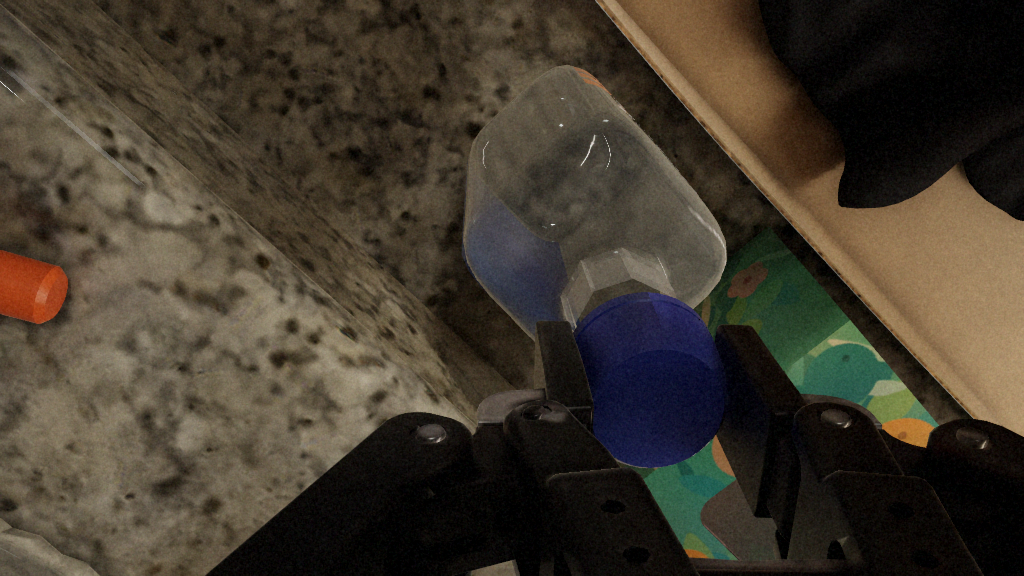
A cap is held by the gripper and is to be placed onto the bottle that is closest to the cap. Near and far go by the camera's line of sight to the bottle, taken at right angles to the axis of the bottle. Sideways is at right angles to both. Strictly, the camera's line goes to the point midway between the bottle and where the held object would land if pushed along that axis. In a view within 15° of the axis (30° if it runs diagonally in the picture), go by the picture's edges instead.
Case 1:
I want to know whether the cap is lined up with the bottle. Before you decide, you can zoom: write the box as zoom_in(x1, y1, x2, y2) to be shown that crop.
zoom_in(470, 220, 750, 500)
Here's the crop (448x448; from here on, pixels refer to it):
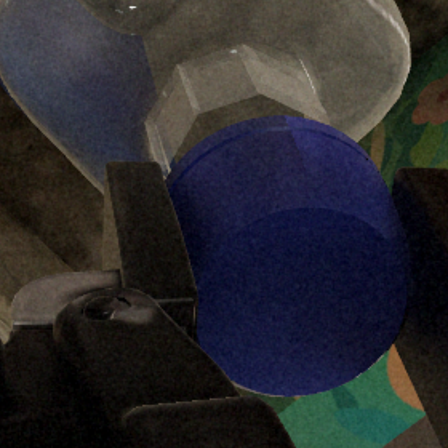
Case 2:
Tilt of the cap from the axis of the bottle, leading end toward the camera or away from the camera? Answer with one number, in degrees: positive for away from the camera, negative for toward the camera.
1
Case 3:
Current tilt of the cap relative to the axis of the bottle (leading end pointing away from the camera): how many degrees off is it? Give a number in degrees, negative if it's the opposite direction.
1
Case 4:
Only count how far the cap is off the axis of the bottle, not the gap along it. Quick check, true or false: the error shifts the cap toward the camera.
False
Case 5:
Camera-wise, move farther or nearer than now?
Nearer
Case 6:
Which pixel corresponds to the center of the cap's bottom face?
x=268, y=224
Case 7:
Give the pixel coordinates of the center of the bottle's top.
x=250, y=172
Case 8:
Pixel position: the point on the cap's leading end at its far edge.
x=308, y=321
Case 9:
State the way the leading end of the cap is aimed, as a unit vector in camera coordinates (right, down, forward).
[-0.03, -0.35, 0.94]
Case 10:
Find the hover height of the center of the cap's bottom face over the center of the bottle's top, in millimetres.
8.9
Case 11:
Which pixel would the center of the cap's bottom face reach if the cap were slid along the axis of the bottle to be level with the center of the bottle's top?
x=256, y=195
